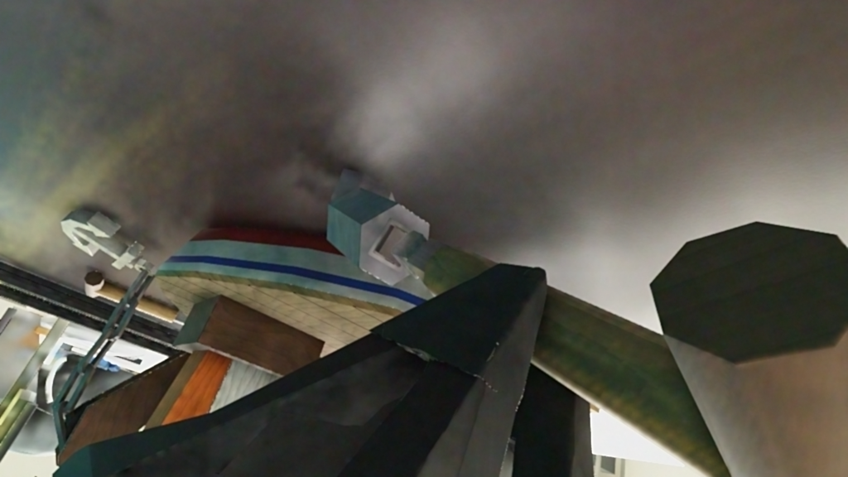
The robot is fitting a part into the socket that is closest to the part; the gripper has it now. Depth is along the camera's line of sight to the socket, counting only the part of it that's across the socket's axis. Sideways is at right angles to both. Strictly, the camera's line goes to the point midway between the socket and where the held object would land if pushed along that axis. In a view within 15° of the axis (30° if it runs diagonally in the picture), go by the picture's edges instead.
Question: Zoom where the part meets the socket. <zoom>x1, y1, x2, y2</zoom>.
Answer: <zoom>350, 170, 470, 290</zoom>
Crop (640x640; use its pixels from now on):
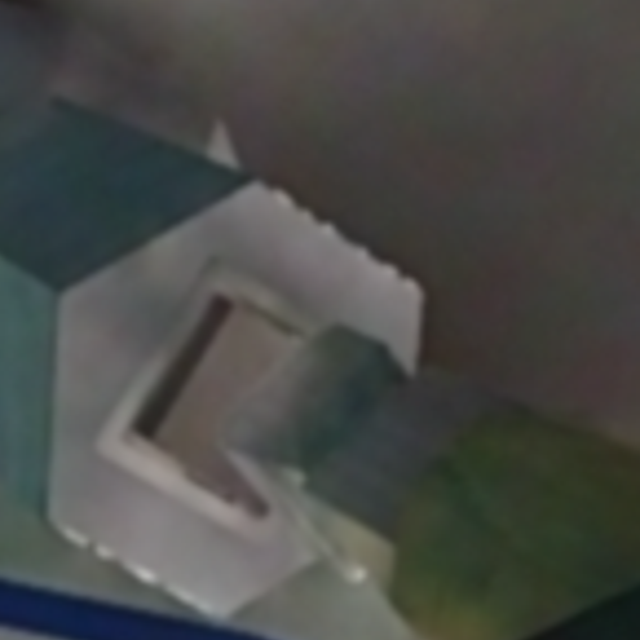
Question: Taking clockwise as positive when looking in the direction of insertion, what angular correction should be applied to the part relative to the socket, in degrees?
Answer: -18°
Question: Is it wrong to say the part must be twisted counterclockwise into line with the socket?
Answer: No
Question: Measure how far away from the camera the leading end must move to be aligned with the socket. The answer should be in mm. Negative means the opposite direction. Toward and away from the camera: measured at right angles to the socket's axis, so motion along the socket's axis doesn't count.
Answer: -2
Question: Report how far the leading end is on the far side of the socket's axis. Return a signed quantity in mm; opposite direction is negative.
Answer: +2
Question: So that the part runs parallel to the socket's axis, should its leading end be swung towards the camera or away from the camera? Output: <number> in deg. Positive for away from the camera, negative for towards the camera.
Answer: +1
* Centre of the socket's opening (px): (239, 403)
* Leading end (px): (296, 423)
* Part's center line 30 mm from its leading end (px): (556, 566)
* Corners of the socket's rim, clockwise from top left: (216, 278), (357, 367), (261, 523), (117, 440)
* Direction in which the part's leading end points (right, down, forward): [-0.46, -0.21, 0.86]
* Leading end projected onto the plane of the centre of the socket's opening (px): (277, 411)
